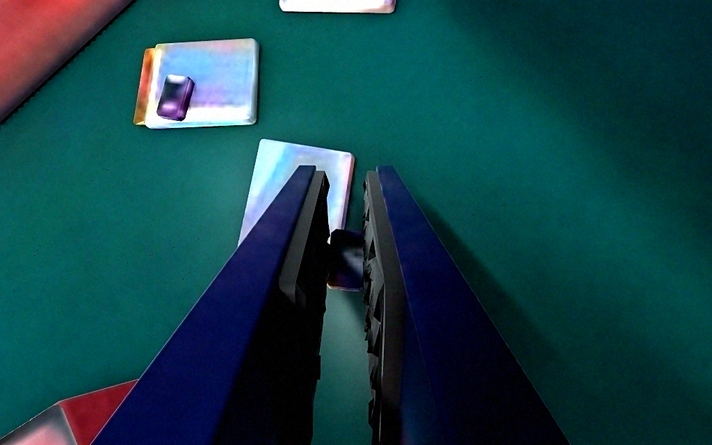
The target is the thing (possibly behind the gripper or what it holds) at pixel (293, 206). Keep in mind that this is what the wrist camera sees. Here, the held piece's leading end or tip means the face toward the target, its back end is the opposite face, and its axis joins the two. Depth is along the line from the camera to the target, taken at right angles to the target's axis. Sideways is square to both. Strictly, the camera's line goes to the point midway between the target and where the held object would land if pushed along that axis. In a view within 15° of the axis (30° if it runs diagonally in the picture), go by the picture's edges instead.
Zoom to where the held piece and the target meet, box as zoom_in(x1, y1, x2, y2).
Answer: zoom_in(150, 5, 590, 445)
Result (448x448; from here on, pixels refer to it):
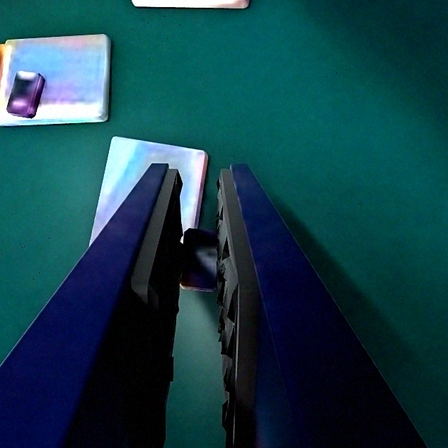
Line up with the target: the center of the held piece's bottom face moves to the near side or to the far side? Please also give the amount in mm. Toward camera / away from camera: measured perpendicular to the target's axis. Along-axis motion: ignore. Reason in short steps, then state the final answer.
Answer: Leading end at (200, 260), target at (145, 205)
Gap along the axis ≈ 15.0 mm
Pushed straight on, it lands at (211, 264)
Its miss has a component of 86.1 px to the near side
Scale that way ≈ 3.56 px/mm
Offset = 86.1 / 3.56 = 24.2 mm
Final answer: Far side, 24.2 mm
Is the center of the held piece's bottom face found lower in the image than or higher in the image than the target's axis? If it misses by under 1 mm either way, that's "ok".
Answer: Lower
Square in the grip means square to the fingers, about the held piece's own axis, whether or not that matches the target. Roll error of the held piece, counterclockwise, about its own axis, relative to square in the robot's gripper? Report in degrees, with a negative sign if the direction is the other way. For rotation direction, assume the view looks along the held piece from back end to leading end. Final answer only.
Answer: -6
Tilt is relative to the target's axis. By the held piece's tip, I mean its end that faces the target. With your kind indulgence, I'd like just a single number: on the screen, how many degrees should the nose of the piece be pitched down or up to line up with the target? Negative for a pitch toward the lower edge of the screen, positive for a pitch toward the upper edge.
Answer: +7°
